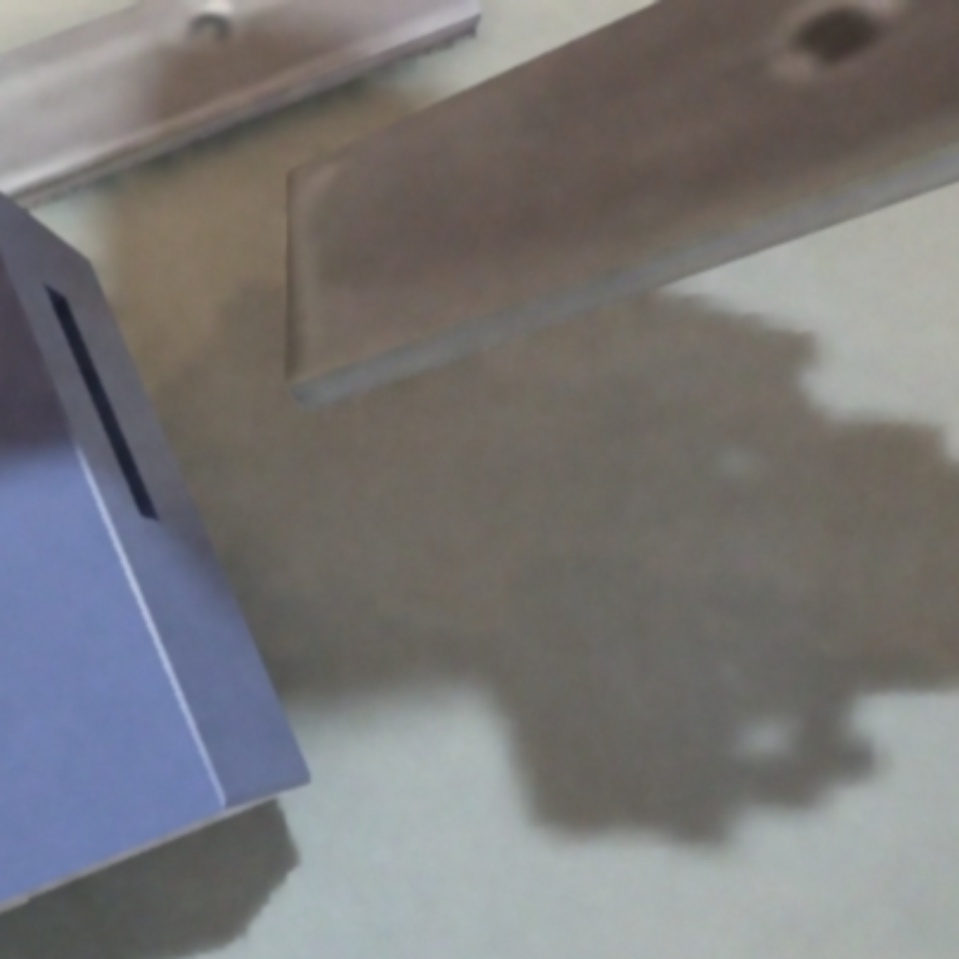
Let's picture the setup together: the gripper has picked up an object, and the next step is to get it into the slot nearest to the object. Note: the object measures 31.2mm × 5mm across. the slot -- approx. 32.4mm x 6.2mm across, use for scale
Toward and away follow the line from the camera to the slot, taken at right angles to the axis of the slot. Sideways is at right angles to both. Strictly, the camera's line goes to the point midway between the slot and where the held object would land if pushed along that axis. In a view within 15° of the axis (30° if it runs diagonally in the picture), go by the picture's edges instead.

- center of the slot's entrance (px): (101, 402)
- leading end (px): (287, 292)
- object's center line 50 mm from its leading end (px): (792, 89)
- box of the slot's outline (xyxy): [42, 281, 160, 522]
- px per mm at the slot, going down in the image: 8.3
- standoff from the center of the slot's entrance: 25.6 mm
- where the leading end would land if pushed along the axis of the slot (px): (101, 404)
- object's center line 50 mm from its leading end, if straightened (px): (750, 14)
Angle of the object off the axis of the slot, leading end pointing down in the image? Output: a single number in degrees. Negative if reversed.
-9
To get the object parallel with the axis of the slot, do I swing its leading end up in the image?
no
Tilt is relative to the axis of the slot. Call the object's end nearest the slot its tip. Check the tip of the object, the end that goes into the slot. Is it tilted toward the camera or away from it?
Away from it
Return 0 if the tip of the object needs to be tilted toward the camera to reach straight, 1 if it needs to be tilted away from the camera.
0
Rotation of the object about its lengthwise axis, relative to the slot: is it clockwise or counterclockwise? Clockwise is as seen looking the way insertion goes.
clockwise
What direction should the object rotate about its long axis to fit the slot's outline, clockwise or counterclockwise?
counterclockwise
